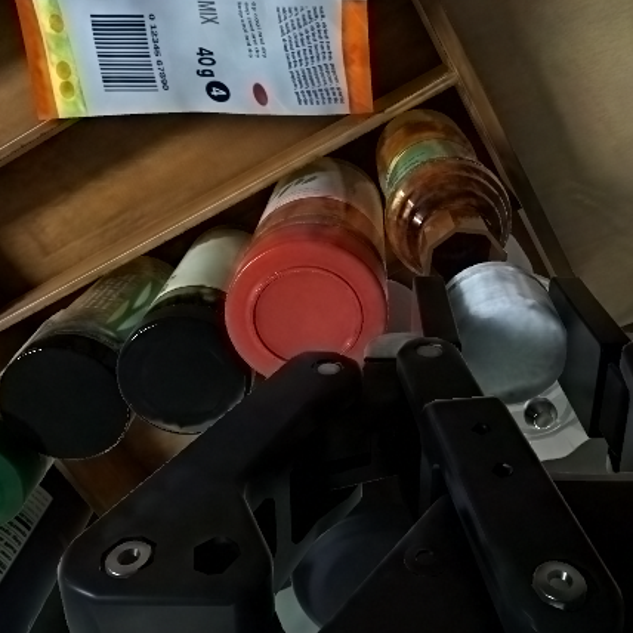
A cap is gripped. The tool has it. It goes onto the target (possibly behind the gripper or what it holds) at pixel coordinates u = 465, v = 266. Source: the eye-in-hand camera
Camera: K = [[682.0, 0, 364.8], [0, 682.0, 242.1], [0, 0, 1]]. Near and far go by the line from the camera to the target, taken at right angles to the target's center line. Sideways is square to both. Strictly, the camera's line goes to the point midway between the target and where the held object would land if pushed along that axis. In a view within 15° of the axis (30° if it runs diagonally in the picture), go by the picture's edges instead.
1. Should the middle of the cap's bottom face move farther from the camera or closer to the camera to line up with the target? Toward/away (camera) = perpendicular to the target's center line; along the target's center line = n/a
closer
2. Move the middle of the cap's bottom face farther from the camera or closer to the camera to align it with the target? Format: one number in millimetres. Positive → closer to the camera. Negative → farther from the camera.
+5
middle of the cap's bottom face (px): [492, 315]
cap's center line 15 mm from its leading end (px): [503, 343]
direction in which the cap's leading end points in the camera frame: [0.00, -0.33, 0.95]
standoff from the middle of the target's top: 25 mm
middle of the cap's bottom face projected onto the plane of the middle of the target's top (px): [476, 277]
